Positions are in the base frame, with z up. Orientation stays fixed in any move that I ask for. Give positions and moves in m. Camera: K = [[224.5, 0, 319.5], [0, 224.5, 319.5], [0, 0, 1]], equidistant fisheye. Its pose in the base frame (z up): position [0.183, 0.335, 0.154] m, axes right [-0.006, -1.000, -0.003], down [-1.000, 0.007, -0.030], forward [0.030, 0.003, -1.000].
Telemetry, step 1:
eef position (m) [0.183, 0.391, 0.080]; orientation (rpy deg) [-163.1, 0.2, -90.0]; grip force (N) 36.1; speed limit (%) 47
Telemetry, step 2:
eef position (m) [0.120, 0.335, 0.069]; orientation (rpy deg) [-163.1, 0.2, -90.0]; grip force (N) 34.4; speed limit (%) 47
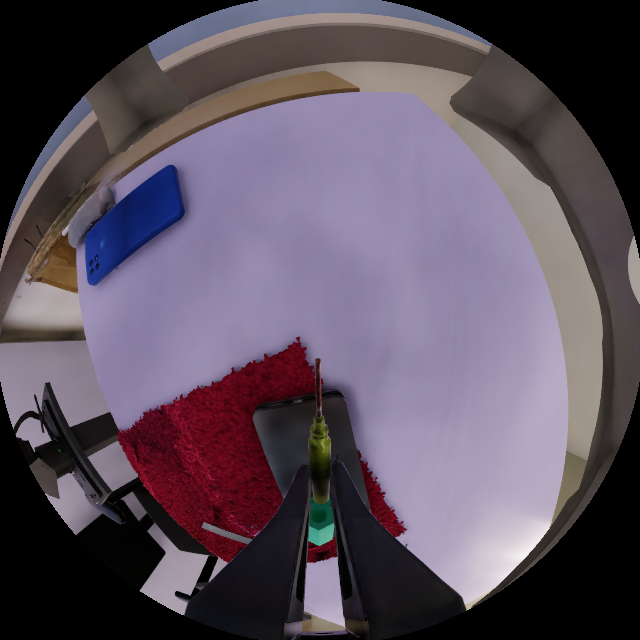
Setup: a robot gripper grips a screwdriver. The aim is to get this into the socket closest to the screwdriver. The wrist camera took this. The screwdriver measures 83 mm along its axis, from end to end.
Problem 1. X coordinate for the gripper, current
0.120

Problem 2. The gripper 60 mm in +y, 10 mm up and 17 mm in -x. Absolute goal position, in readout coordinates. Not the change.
[0.103, 0.395, 0.079]

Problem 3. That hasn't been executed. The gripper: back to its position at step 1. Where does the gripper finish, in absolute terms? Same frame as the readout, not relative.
[0.183, 0.391, 0.080]
